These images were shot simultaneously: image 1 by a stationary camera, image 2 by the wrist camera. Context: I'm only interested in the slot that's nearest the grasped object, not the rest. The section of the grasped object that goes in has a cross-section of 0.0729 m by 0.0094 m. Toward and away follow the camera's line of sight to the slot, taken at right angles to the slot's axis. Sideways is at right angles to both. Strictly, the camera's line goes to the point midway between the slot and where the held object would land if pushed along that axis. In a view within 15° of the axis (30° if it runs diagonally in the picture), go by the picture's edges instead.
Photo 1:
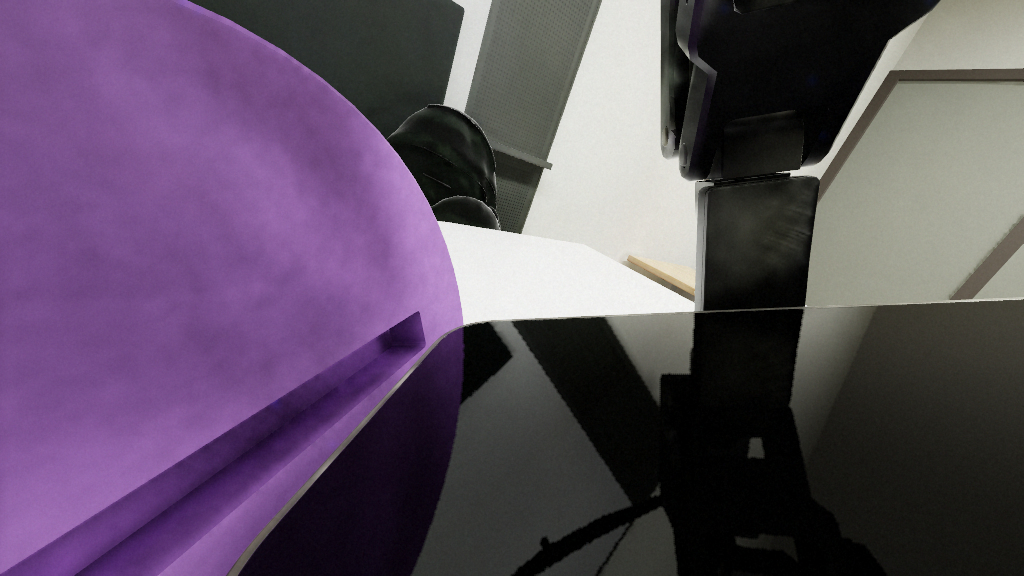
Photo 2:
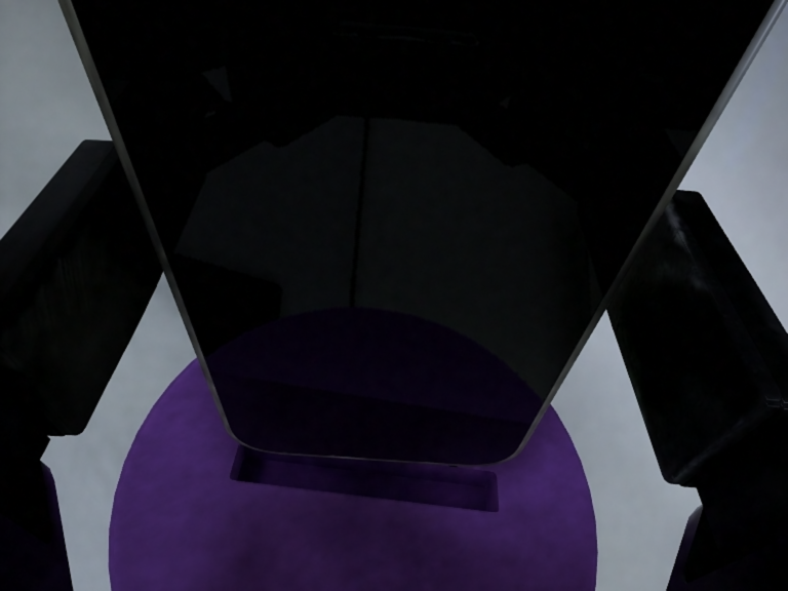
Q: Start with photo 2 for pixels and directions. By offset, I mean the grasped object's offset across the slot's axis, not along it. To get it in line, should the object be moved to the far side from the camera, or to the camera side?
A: To the camera side, 3.1 mm.
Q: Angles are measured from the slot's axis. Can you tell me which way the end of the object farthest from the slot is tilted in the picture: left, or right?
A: Left
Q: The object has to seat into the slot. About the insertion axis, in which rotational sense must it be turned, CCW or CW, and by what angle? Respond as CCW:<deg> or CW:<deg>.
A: CW:2
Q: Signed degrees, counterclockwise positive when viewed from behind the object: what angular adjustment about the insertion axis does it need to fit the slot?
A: -2
